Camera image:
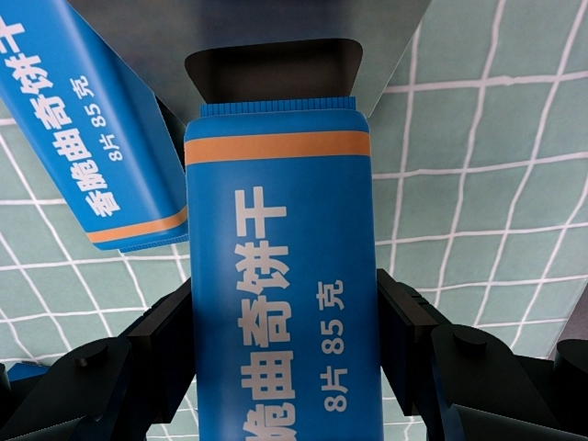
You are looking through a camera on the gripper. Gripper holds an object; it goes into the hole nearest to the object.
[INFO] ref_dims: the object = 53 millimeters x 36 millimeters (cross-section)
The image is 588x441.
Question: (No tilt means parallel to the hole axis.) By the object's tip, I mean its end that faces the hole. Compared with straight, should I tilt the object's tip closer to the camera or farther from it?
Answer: Farther from the camera.
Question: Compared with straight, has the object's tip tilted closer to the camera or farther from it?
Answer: Closer to the camera.
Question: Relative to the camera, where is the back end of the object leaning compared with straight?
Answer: Away from the camera
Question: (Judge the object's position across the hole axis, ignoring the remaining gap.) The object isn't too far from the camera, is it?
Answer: No, it isn't.
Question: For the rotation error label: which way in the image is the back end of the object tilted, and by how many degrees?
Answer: Left, 2°
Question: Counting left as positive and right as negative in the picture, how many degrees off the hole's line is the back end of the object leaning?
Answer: 2°
